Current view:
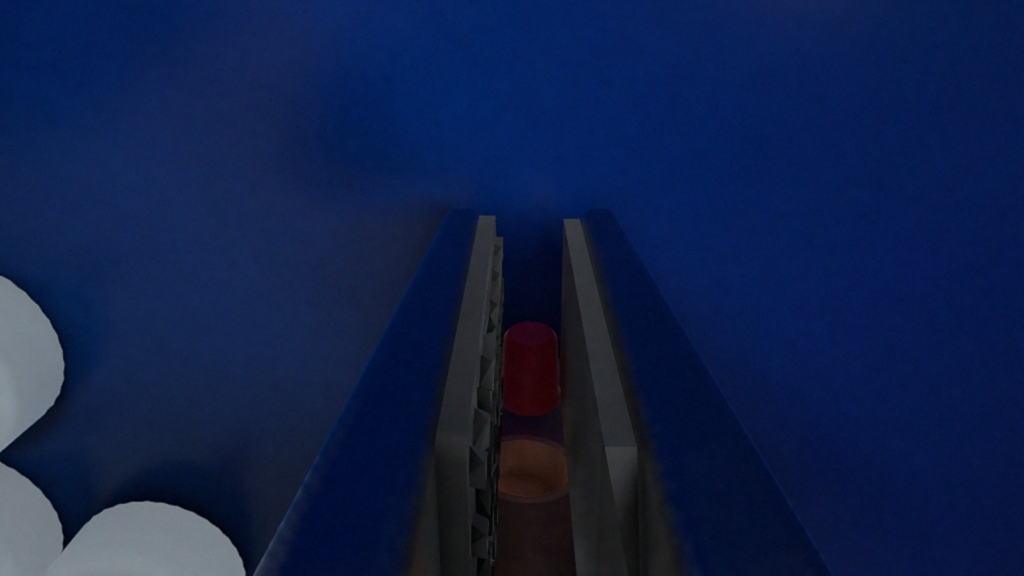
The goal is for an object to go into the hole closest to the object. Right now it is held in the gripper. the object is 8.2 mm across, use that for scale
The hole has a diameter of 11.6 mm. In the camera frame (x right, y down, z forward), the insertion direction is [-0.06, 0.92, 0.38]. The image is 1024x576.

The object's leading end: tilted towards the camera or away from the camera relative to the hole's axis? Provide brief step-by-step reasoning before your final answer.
Leading end at (529, 397)
10 mm back along its center line: (530, 333)
If it were straight, that would be at (535, 330)
The difference has a component of 2.8 px towards the camera
At about 3.42 px/mm, that's 2.8 / 3.42 = 0.8 mm
Its tail end leans asin(0.8 / 10) = 5° that way, so its leading end points away from the camera
=> Away

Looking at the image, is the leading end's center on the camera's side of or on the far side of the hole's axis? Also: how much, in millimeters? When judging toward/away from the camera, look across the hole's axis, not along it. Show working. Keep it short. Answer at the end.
Leading end at (529, 397), hole at (525, 466)
Gap along the axis ≈ 5.4 mm
Pushed straight in, it lands at (527, 431)
Its miss has a component of 35.3 px away from the camera
Scale that way ≈ 4.48 px/mm
Offset = 35.3 / 4.48 = 7.9 mm
=> 7.9 mm to the far side

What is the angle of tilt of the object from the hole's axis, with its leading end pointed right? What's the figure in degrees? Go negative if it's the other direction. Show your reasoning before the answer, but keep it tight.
Leading end at (529, 397)
10 mm back along its center line: (530, 333)
If it were straight, that would be at (535, 330)
The difference has a component of 4.5 px left
At about 7.79 px/mm, that's 4.5 / 7.79 = 0.6 mm
Its tail end leans asin(0.6 / 10) = 3° that way, so its leading end points right
=> 3
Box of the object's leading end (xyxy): [499, 379, 560, 416]
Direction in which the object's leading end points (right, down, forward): [0.00, 0.89, 0.45]
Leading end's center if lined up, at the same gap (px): (527, 430)
